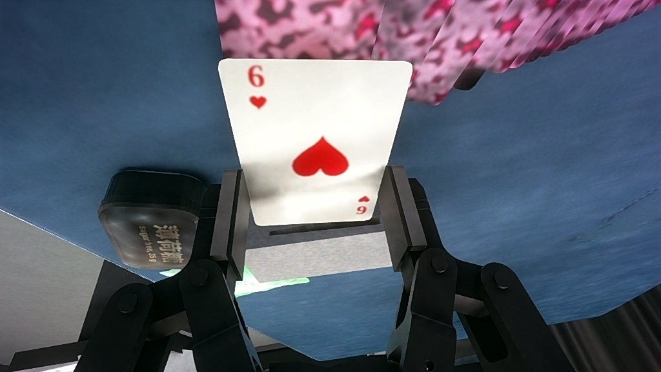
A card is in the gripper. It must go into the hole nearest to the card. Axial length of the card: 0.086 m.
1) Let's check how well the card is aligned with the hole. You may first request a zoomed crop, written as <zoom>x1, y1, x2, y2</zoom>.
<zoom>120, 0, 450, 330</zoom>
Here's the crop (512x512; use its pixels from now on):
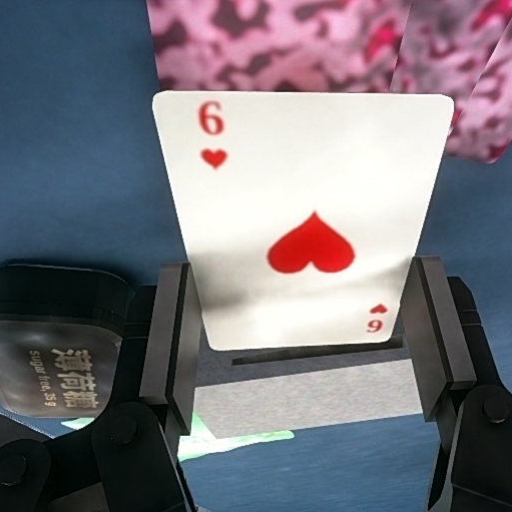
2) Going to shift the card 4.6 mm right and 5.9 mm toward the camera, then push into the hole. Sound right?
No. That move goes the wrong way. Swing the card's rear end 9° left, pivoting on its leading end. Move the card 4.6 mm right and 5.9 mm away from the camera. Then push it straight in.
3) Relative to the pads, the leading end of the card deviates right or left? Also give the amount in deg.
0°
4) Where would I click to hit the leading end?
(301, 346)
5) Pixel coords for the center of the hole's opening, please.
(317, 350)
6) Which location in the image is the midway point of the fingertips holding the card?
(303, 287)
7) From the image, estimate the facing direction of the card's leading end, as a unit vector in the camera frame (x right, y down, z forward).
[-0.05, 0.63, 0.78]
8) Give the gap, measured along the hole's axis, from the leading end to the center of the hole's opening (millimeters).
15.9 mm
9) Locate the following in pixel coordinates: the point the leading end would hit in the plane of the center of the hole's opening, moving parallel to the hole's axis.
(308, 368)
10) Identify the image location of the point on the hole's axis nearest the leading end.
(311, 326)
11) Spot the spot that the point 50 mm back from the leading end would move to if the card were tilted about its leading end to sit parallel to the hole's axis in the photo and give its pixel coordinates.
(270, 242)
